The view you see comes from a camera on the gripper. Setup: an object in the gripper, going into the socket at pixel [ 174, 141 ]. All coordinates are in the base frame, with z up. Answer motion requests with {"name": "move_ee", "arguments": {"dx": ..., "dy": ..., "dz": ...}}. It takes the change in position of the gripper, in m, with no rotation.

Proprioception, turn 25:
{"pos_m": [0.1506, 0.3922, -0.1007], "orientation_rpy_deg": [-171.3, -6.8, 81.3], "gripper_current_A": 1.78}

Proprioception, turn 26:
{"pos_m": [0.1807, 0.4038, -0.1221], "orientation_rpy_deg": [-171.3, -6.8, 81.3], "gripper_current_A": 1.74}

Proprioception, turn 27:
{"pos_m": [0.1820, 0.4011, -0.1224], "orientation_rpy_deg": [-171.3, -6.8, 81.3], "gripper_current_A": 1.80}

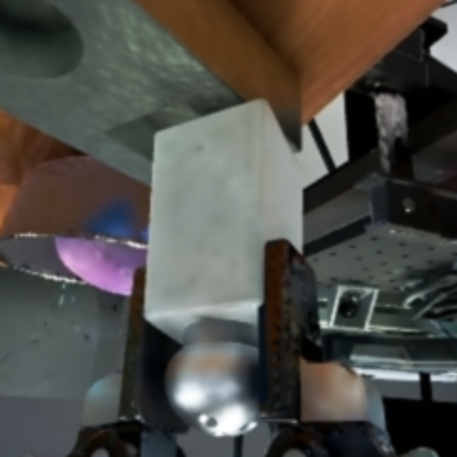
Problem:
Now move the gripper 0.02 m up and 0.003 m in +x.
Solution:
{"name": "move_ee", "arguments": {"dx": 0.0030, "dy": 0.0000, "dz": 0.0200}}
